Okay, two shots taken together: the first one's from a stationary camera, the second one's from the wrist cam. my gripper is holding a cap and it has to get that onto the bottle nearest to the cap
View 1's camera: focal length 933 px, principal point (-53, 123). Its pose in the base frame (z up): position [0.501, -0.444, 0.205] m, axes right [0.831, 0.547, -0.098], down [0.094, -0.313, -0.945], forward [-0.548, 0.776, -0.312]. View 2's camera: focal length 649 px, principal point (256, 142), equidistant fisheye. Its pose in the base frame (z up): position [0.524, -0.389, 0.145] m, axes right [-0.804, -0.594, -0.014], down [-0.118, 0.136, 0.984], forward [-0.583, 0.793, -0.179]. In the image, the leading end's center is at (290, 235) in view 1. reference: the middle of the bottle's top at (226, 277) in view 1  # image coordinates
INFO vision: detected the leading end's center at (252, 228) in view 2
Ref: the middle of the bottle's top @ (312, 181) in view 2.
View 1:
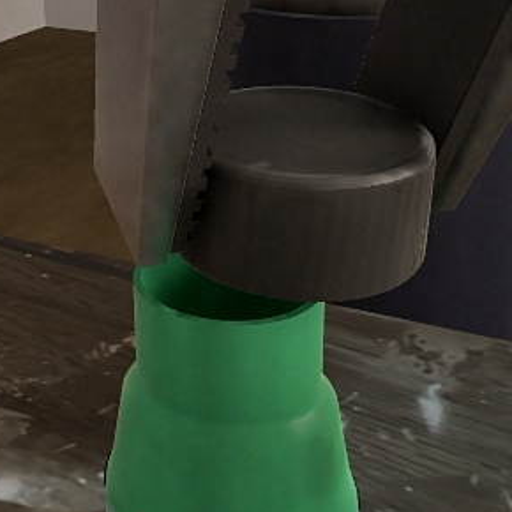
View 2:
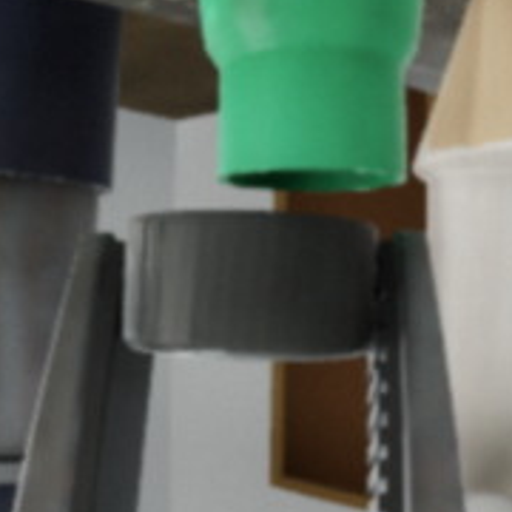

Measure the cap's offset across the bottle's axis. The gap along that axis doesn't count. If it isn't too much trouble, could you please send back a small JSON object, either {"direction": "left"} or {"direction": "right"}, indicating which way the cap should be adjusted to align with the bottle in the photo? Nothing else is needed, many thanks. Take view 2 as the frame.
{"direction": "right"}

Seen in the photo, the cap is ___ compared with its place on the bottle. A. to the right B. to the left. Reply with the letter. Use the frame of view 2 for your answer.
B

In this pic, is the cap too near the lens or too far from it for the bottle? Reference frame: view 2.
Too near

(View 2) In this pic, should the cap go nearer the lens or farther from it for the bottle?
Farther

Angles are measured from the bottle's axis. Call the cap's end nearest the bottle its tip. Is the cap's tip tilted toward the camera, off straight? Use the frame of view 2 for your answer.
No.
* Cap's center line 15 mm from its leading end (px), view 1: (296, 142)
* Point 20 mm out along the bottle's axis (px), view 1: (225, 155)
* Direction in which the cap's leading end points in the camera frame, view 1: [0.08, 0.92, 0.38]
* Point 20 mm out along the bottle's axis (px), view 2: (311, 316)
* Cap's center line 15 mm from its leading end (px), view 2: (249, 334)
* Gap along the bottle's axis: 7.2 mm
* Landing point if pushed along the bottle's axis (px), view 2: (253, 178)
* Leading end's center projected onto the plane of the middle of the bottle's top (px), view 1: (289, 278)
